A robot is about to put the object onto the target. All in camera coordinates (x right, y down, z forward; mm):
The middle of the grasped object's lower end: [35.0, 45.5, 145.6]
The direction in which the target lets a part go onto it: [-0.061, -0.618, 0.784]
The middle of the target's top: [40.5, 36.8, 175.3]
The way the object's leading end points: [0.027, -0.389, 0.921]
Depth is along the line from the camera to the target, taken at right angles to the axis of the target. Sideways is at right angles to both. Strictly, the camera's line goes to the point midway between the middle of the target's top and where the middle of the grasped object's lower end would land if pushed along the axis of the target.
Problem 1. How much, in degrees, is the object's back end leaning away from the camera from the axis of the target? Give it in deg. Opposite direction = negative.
-16
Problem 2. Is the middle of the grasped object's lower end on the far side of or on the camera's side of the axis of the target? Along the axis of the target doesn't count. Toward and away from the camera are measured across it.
Camera's side
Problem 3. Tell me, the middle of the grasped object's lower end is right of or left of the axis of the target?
Left
